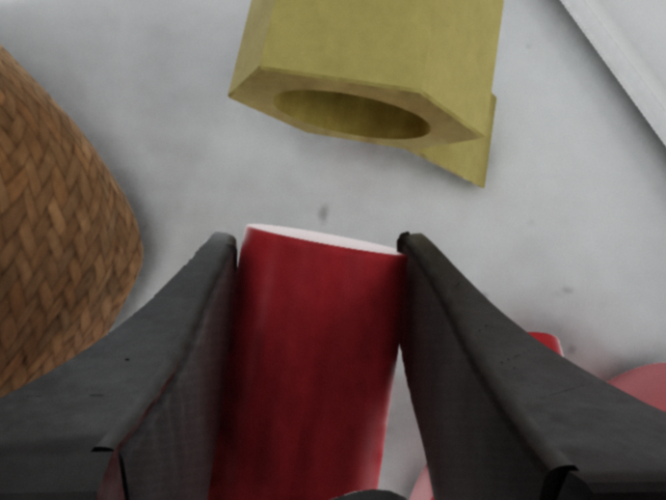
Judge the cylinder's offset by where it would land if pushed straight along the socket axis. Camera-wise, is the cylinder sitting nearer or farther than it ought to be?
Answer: nearer
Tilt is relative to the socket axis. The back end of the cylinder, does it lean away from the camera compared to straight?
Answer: Yes
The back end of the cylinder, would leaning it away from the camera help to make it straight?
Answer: No
